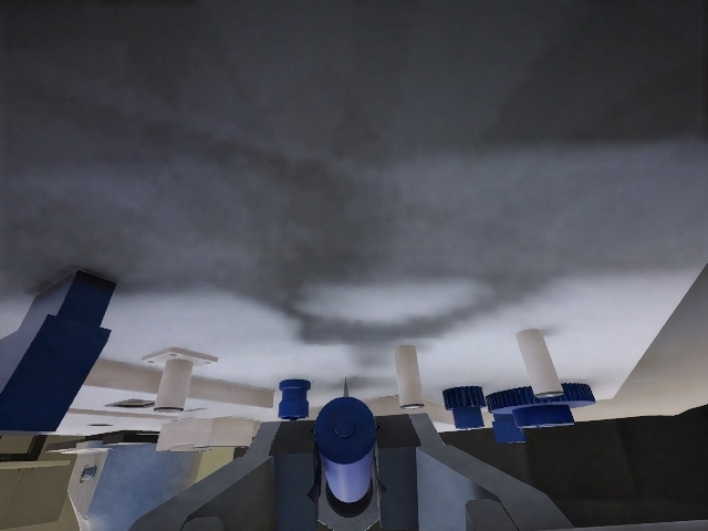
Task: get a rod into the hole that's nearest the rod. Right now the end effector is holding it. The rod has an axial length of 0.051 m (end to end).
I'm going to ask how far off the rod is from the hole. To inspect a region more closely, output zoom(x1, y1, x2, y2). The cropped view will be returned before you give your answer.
zoom(280, 351, 460, 531)
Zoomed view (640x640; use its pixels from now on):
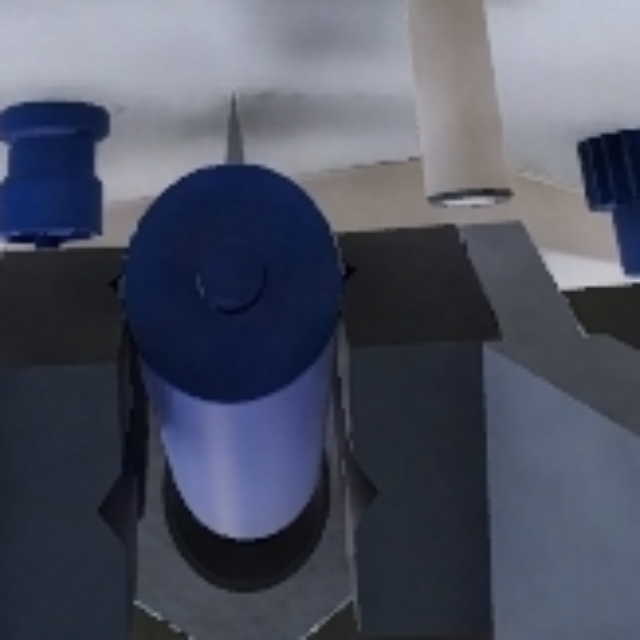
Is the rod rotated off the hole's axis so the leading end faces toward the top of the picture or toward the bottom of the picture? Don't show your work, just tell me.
Down
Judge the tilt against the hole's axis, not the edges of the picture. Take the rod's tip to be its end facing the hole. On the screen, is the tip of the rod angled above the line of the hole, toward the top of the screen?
No
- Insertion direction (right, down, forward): [-0.01, 0.52, 0.85]
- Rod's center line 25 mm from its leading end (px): [242, 375]
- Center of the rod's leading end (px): [247, 445]
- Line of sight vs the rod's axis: 11°
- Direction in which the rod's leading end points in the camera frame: [0.01, 0.70, 0.71]
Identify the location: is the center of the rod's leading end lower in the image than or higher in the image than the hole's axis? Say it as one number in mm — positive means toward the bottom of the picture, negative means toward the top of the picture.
-4.0
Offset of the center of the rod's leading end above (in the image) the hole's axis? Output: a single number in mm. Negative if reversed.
4.0
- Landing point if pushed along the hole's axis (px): [247, 438]
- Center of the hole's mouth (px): [246, 483]
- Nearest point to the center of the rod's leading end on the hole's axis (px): [246, 495]
